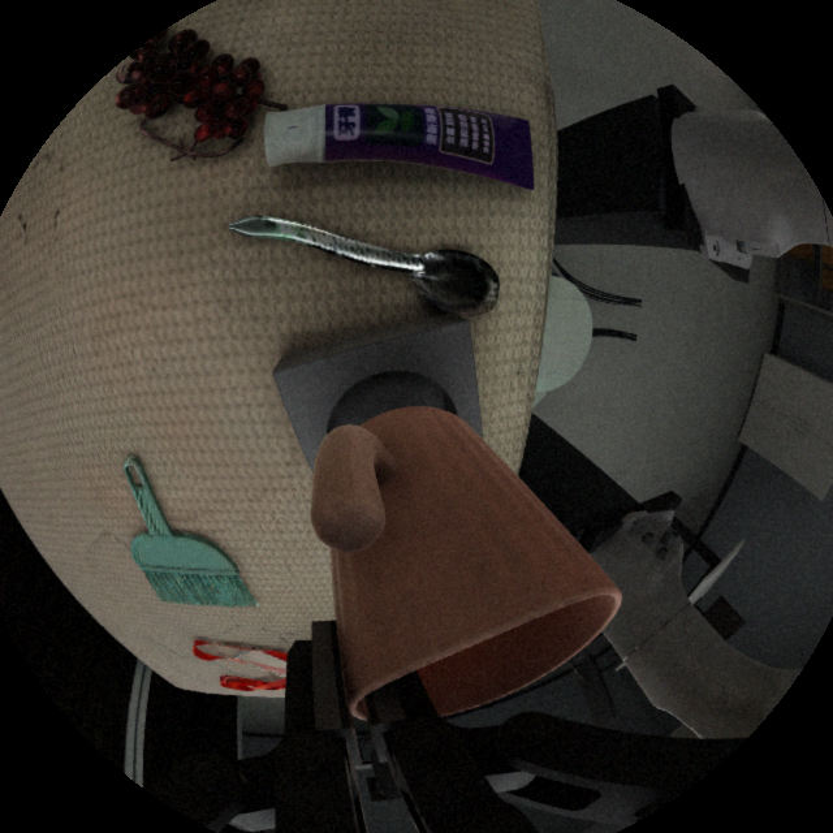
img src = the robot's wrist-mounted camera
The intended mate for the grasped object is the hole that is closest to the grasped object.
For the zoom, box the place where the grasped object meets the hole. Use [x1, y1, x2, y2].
[240, 310, 680, 750]
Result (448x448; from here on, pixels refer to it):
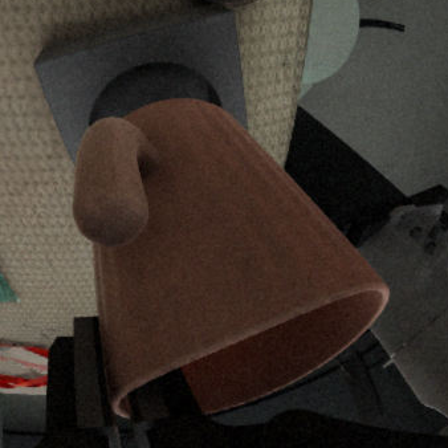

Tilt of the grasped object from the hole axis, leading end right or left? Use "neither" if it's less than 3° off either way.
neither

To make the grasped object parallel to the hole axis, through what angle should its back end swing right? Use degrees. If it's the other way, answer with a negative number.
-1

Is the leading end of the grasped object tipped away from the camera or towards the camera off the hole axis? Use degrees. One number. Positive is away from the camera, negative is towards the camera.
-1

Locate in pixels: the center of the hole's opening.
x=158, y=128

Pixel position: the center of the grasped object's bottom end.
x=172, y=171

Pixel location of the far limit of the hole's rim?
x=176, y=178

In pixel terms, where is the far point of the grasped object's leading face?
x=191, y=221

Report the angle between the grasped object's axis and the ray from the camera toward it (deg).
39°

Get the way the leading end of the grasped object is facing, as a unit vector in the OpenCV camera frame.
[-0.26, -0.42, 0.87]

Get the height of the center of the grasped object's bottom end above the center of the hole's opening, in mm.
39.0 mm

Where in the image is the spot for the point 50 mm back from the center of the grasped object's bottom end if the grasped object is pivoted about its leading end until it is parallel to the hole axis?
x=204, y=254

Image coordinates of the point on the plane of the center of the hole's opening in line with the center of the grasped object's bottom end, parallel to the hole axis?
x=157, y=130
